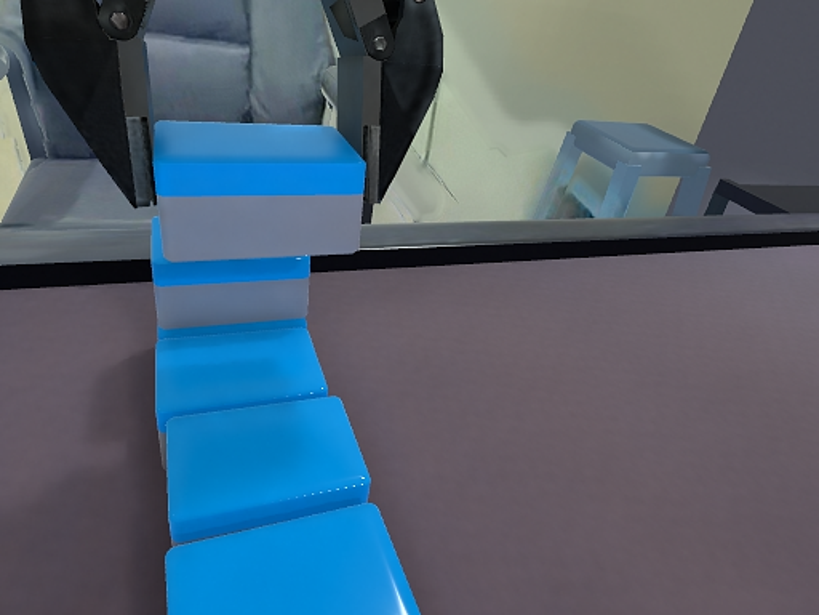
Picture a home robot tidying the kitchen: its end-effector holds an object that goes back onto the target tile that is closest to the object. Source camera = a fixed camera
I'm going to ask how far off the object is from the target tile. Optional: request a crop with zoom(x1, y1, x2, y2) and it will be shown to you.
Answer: zoom(0, 0, 480, 480)
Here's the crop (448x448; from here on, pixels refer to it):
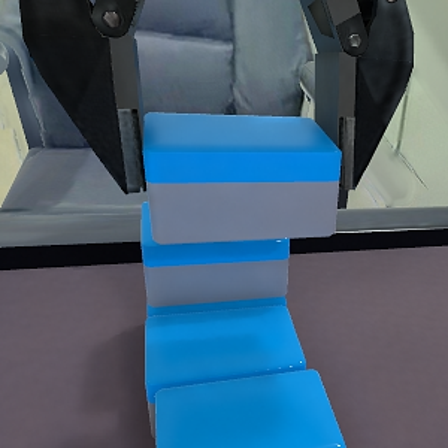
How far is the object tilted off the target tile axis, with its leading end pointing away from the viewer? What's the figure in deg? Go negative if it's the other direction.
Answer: -2
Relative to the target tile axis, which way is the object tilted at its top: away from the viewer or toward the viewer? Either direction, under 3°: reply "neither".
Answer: neither
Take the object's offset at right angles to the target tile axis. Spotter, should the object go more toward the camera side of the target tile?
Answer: Yes
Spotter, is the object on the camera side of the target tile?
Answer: No
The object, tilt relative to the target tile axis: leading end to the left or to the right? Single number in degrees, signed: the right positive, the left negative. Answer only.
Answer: +1
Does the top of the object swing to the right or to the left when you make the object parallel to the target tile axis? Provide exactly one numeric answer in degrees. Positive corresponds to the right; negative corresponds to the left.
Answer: +1
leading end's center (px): [241, 215]
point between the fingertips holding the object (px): [241, 187]
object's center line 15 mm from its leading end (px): [241, 169]
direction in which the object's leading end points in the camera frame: [-0.12, 0.85, 0.51]
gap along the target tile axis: 46.2 mm
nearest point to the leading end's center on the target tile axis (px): [222, 219]
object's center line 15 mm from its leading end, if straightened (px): [241, 170]
